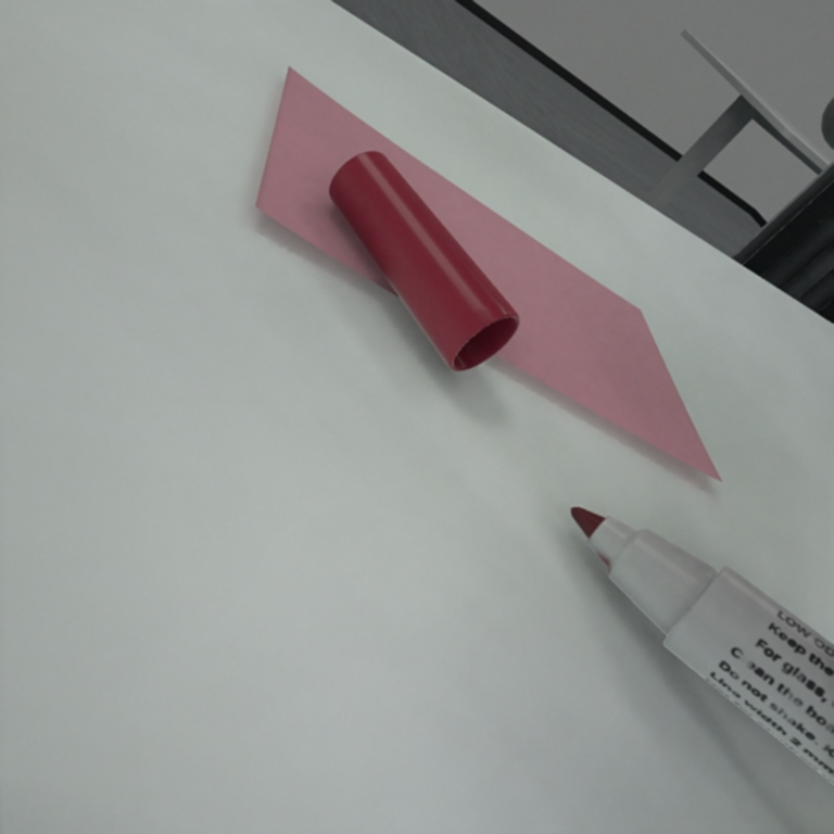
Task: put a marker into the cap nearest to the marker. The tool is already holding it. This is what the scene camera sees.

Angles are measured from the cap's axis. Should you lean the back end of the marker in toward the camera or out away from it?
away
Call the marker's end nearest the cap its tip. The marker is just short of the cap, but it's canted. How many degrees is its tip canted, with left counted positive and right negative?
+15°
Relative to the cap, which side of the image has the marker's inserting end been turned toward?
Left
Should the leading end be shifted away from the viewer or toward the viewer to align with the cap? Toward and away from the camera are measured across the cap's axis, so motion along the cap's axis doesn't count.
toward
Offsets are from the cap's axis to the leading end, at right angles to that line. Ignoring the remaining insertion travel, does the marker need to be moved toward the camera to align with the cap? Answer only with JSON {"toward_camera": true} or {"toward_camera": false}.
{"toward_camera": true}
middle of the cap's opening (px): (485, 344)
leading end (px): (570, 507)
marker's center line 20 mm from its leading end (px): (667, 583)
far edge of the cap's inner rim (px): (492, 354)
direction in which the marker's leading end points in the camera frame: [-0.72, -0.58, 0.38]
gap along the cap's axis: 0.0322 m
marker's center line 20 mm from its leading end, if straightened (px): (644, 606)
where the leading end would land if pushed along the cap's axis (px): (464, 366)
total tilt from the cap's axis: 16°
